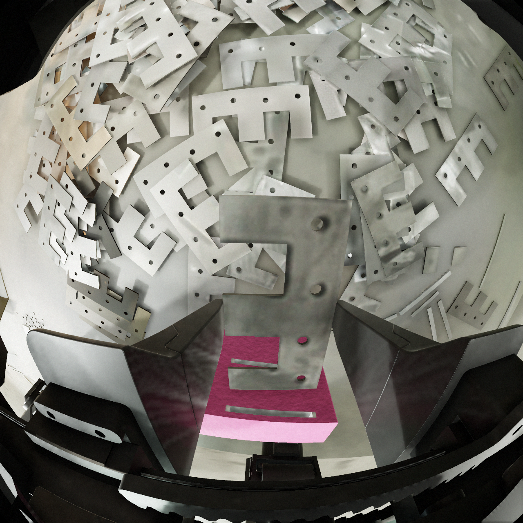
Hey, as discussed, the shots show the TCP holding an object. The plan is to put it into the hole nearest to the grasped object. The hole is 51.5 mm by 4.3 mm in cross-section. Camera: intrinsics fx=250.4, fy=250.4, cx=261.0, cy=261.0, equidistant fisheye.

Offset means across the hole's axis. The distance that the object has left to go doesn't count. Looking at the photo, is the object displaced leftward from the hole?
Yes
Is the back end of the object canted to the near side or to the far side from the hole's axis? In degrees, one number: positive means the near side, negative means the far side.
4
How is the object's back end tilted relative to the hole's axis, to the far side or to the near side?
Near side
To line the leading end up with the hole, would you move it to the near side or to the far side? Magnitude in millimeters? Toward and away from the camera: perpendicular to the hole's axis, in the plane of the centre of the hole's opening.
1.1 mm to the near side
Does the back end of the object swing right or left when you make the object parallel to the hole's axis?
Right
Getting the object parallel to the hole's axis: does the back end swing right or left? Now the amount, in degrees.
8° right
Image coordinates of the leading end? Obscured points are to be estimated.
(273, 389)
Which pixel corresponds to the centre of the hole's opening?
(272, 413)
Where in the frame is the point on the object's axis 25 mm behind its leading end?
(276, 358)
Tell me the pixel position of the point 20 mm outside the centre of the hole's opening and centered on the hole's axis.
(279, 394)
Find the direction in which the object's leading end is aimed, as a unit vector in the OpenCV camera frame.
[-0.02, 0.92, 0.39]
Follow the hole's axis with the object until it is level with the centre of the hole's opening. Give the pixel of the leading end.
(266, 409)
